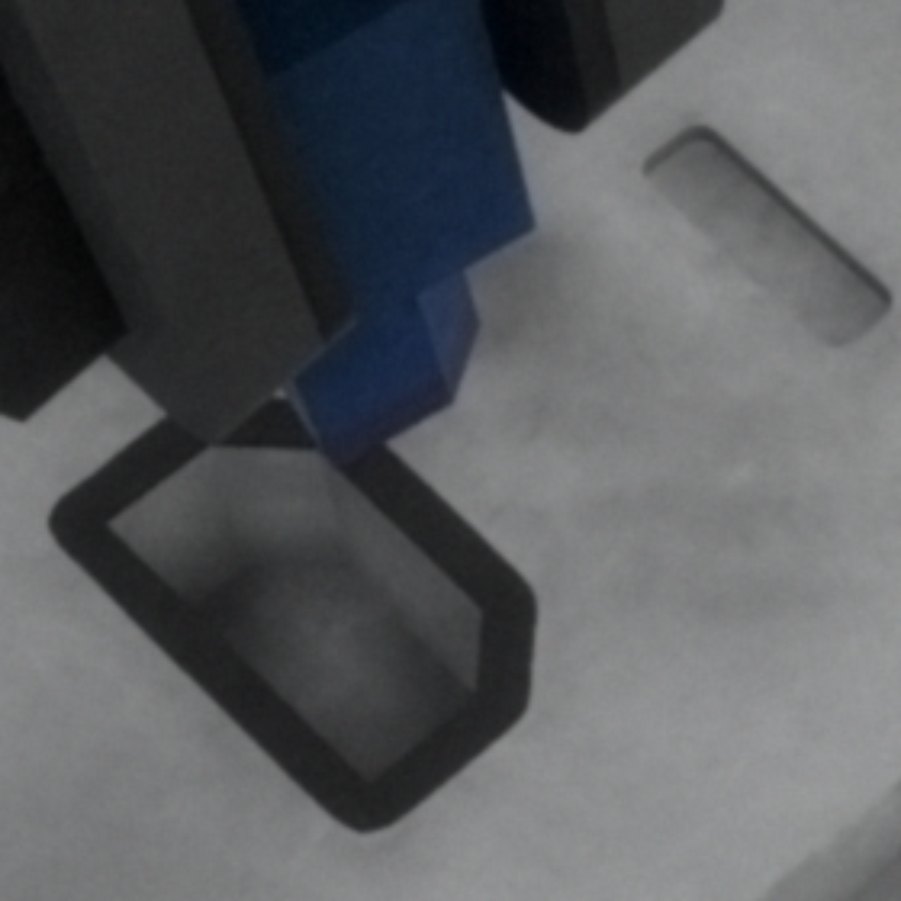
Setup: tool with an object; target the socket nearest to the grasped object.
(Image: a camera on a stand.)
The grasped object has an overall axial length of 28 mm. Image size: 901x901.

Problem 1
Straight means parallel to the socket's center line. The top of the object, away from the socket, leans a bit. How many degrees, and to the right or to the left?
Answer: 3.6° to the left
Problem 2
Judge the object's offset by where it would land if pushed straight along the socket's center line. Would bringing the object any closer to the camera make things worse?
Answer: Yes
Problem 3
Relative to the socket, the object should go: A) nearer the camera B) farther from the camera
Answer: B
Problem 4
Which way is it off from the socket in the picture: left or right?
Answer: Right
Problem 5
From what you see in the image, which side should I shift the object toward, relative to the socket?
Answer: The left
